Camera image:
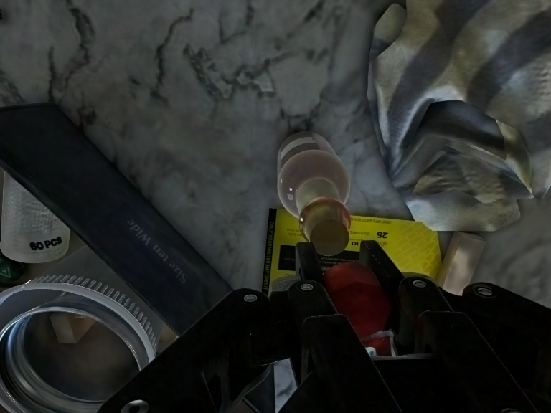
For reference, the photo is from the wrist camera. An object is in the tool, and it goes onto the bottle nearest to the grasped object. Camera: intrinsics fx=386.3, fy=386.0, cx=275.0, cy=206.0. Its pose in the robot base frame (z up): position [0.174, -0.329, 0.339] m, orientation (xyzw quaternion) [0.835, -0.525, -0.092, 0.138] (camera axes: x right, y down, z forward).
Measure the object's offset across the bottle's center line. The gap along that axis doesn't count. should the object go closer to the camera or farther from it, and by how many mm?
closer to the camera, 6.8 mm
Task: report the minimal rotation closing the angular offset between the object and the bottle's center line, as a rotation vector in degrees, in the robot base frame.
[-3, -2, 0]
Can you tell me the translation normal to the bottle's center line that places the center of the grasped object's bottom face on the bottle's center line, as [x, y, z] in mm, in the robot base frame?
[4.4, 5.3, 0.0]
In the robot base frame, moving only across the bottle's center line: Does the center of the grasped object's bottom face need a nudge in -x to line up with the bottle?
No
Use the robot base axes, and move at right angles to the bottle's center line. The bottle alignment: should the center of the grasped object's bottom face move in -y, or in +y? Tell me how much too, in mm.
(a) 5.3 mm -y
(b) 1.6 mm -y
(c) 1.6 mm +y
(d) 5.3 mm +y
d
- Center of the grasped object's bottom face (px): (347, 289)
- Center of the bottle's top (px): (329, 238)
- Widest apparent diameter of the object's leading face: 62 px
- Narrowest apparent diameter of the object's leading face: 53 px
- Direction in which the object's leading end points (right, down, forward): [-0.05, -0.32, 0.95]
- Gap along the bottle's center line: 34.2 mm
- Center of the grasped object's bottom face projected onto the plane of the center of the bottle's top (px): (335, 250)
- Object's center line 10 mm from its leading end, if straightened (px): (352, 304)
